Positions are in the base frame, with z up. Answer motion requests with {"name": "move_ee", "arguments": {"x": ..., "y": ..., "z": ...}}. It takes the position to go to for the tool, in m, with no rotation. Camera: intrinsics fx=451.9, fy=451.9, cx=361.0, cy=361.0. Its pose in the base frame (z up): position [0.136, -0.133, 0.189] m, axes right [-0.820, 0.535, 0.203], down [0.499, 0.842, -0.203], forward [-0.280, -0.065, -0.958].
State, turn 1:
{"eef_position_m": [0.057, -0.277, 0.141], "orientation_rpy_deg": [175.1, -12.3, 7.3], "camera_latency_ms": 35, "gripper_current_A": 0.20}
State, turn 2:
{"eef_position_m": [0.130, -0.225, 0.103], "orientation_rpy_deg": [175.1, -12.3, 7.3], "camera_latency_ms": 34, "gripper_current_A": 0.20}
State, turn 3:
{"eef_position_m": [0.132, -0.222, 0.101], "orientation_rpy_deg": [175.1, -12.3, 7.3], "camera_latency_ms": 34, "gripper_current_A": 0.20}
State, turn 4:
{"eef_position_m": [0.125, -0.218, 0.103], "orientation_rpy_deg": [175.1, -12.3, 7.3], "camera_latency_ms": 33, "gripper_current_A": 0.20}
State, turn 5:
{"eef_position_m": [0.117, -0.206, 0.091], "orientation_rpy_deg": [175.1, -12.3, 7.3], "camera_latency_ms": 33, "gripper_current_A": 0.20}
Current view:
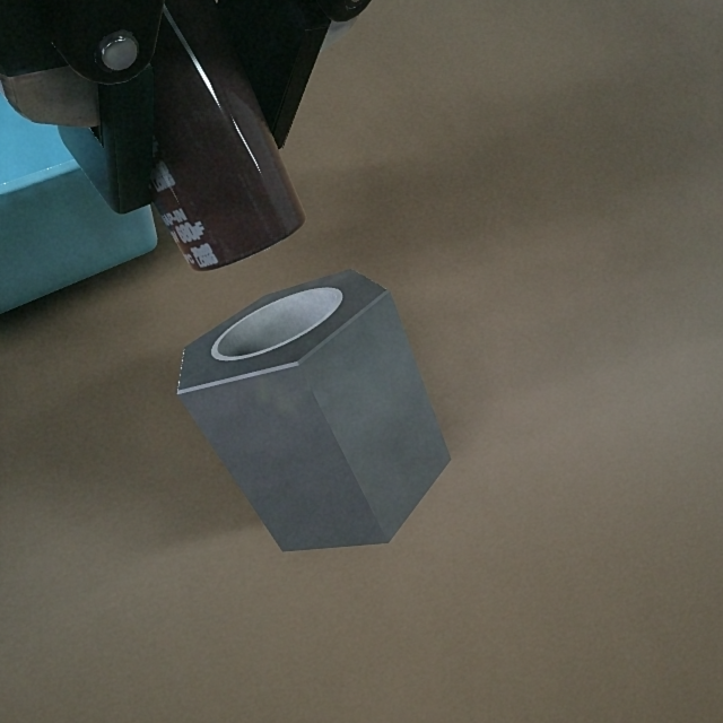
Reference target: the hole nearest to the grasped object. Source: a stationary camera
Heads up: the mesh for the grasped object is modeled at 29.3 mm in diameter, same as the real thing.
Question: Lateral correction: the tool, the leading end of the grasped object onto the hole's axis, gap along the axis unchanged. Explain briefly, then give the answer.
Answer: Now at [0.117, -0.206, 0.091]
Move by [0.003, 0.001, 0.002]
x: 0.117 + 0.003 = 0.120
y: -0.206 + 0.001 = -0.205
z: 0.091 + 0.002 = 0.093
Answer: {"name": "move_ee", "arguments": {"x": 0.120, "y": -0.205, "z": 0.093}}
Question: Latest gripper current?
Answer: 0.20 A
